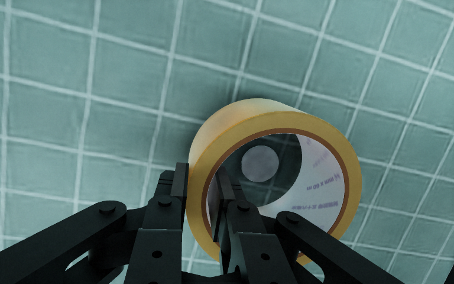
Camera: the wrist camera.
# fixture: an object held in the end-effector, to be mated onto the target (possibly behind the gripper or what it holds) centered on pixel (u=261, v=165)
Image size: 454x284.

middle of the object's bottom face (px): [253, 163]
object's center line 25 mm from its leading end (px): [262, 177]
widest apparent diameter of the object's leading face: 130 px
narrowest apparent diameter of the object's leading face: 118 px
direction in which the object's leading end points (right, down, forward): [-0.12, -0.29, 0.95]
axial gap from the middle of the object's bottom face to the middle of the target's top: 0.4 mm
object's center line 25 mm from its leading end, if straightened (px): [262, 177]
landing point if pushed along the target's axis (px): [253, 163]

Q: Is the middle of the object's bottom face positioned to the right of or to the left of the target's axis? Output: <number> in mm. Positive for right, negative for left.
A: -5.8

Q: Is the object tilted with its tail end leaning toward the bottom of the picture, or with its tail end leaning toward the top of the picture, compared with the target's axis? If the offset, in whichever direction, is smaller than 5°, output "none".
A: none

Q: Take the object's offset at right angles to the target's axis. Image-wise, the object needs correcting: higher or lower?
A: Lower
